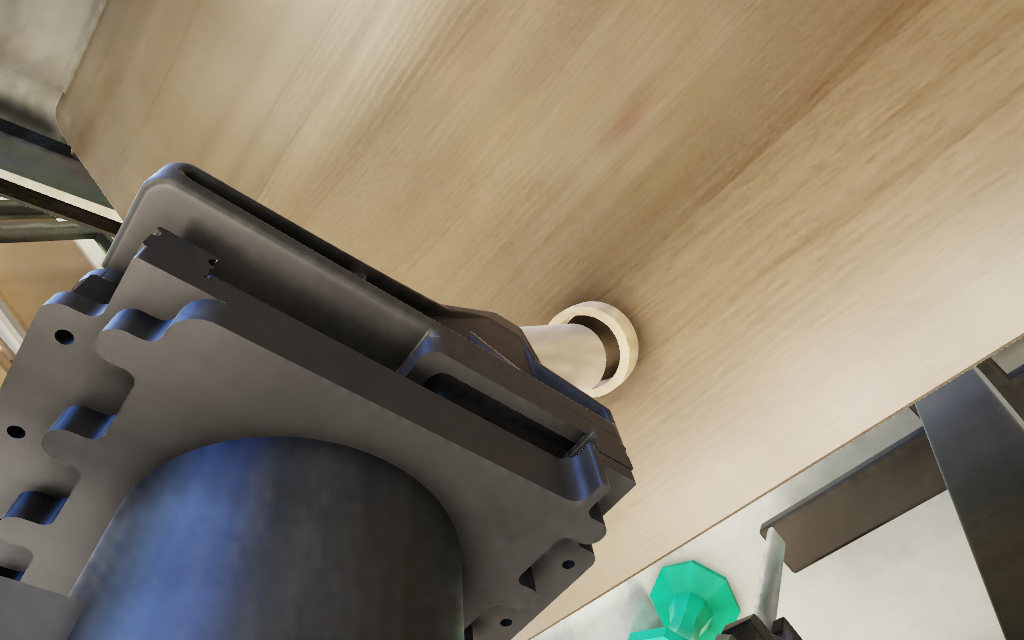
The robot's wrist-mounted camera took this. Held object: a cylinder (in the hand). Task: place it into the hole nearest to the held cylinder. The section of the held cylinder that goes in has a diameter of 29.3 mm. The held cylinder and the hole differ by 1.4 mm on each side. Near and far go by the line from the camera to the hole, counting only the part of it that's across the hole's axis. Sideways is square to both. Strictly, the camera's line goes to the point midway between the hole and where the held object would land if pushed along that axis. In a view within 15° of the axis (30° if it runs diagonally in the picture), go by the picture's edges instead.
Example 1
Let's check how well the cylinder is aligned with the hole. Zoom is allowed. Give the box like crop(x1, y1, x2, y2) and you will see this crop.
crop(510, 290, 630, 410)
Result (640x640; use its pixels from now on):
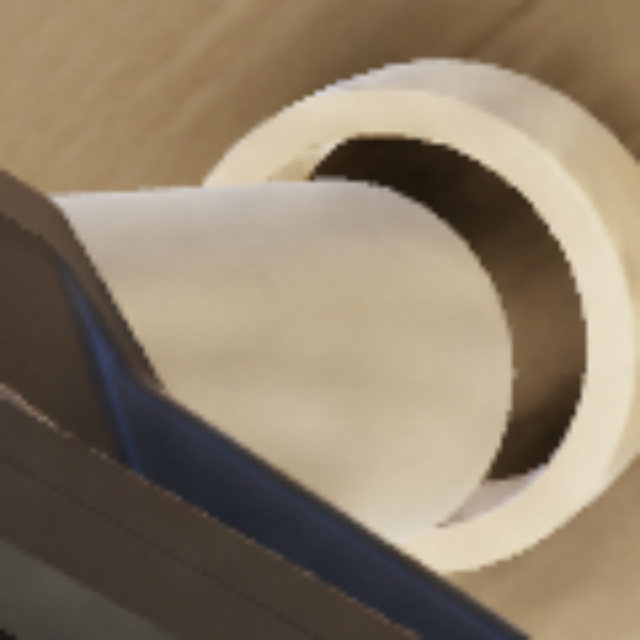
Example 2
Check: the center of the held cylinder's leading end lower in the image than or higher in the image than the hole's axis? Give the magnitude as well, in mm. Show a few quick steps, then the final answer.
Leading end at (338, 366), hole at (393, 333)
Gap along the axis ≈ 11.9 mm
Pushed straight in, it lands at (391, 333)
Its miss has a component of 1.1 px up in the image
Scale that way ≈ 12.36 px/mm
Offset = 1.1 / 12.36 = 0.1 mm
Final answer: Higher, 0.1 mm
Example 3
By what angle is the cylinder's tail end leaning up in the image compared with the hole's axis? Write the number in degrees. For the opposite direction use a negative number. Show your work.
Leading end at (338, 366)
20 mm back along its center line: (230, 386)
If it were straight, that would be at (239, 427)
The difference has a component of 39.3 px up in the image
At about 13.73 px/mm, that's 39.3 / 13.73 = 2.9 mm
Its tail end leans asin(2.9 / 20) = 8° that way, so its leading end points down in the image
Final answer: 8
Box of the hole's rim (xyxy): [209, 135, 587, 527]
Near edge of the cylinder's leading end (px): (490, 273)
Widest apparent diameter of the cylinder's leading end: 375 px
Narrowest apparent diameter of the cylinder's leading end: 342 px
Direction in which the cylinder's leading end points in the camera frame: [0.48, -0.02, 0.88]
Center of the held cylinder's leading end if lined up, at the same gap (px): (340, 366)
